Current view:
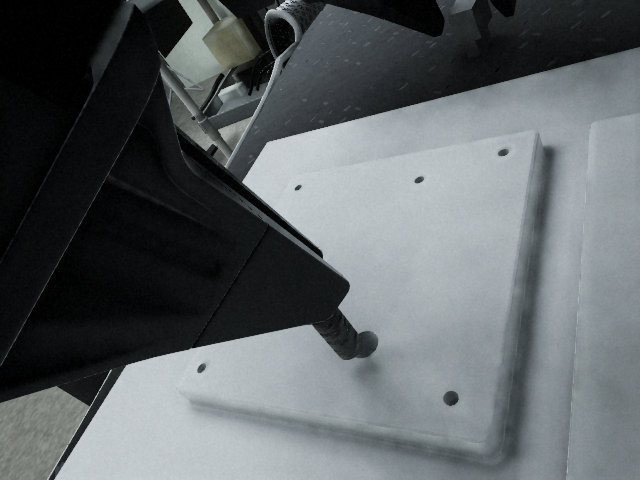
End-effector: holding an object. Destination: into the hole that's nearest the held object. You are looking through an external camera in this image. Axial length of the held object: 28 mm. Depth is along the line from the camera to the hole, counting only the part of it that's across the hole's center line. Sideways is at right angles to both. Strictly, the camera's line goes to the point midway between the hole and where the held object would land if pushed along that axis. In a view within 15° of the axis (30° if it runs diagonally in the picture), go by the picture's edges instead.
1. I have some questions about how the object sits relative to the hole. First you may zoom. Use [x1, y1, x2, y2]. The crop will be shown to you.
[280, 310, 390, 420]
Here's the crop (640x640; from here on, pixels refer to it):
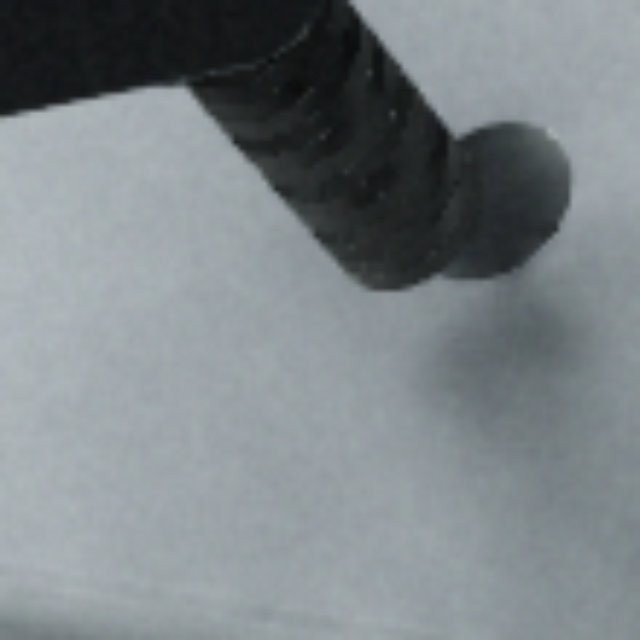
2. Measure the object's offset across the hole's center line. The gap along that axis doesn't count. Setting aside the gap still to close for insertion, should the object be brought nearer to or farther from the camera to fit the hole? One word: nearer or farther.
farther
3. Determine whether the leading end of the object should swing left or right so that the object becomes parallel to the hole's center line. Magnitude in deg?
Right, 1°
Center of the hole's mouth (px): [488, 198]
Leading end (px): [411, 218]
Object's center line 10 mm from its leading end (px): [315, 101]
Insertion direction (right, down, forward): [0.49, 0.65, 0.58]
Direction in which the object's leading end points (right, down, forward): [0.48, 0.66, 0.58]
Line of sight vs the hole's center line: 42°
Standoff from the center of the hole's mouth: 5.5 mm
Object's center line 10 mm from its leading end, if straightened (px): [313, 103]
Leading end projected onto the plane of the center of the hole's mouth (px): [461, 278]
